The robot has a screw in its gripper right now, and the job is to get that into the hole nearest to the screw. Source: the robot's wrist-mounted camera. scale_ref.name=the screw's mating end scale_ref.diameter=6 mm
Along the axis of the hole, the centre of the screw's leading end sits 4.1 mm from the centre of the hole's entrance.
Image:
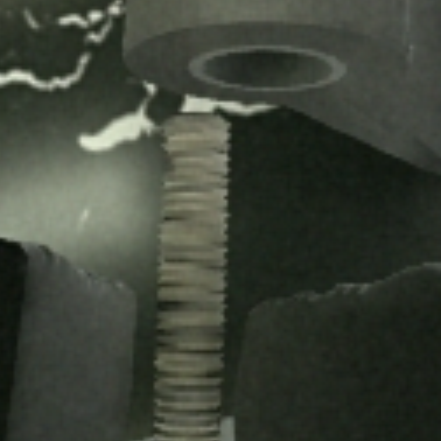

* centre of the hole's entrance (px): [267, 70]
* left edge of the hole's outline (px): [200, 68]
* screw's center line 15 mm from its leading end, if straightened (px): [188, 286]
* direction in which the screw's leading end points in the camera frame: [0.03, -0.95, 0.31]
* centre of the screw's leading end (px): [196, 117]
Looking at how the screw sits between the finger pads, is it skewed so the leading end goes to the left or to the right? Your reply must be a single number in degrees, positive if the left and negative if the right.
2
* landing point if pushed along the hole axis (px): [198, 74]
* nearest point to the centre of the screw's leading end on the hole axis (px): [266, 115]
